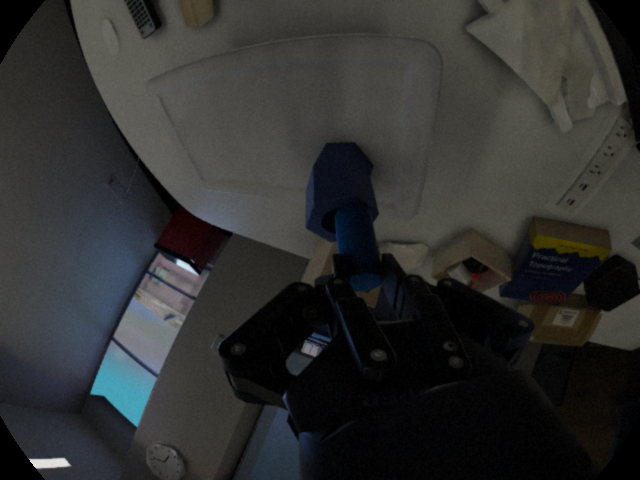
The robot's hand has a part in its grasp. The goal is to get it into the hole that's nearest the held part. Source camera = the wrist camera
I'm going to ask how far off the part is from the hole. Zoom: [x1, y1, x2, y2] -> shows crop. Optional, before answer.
[280, 140, 430, 290]
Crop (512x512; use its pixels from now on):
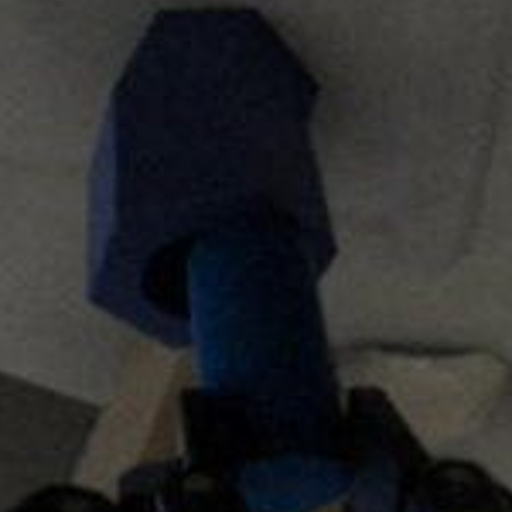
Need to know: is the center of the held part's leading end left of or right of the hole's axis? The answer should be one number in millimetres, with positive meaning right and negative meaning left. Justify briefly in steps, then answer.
Leading end at x=248, y=258, hole at x=210, y=278
Gap along the axis ≈ 1.8 mm
Pushed straight in, it lands at x=247, y=252
Its miss has a component of 40.3 px right
Scale that way ≈ 4.17 px/mm
Offset = 40.3 / 4.17 = 9.7 mm
=> 9.7
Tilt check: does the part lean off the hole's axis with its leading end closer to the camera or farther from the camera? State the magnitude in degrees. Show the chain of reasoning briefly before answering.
If it were straight, the part would be seen about 50° from end-on
It's seen about 51° from end-on
Its tail end leans 51 - 50 = 1° farther from the camera, so its leading end points closer to the camera
=> Closer, 1°
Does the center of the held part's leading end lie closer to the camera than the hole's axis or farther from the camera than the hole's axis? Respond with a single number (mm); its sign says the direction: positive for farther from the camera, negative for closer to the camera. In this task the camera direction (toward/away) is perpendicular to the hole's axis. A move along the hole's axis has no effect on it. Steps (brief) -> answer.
Leading end at x=248, y=258, hole at x=210, y=278
Gap along the axis ≈ 1.8 mm
Pushed straight in, it lands at x=247, y=252
Its miss has a component of 21.3 px closer to the camera
Scale that way ≈ 2.67 px/mm
Offset = 21.3 / 2.67 = 8.0 mm
=> -8.0
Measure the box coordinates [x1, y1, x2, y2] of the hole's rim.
[140, 231, 280, 320]
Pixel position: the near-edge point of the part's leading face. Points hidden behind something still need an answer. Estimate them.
x=244, y=217
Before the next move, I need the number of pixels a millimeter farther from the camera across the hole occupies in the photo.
2.6
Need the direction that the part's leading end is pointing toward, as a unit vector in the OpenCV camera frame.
[-0.04, -0.82, 0.56]
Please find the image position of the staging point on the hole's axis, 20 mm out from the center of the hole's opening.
x=217, y=346
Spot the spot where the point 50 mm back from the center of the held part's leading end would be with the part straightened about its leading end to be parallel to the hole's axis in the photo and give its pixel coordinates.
x=273, y=447
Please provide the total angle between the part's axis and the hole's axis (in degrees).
1°
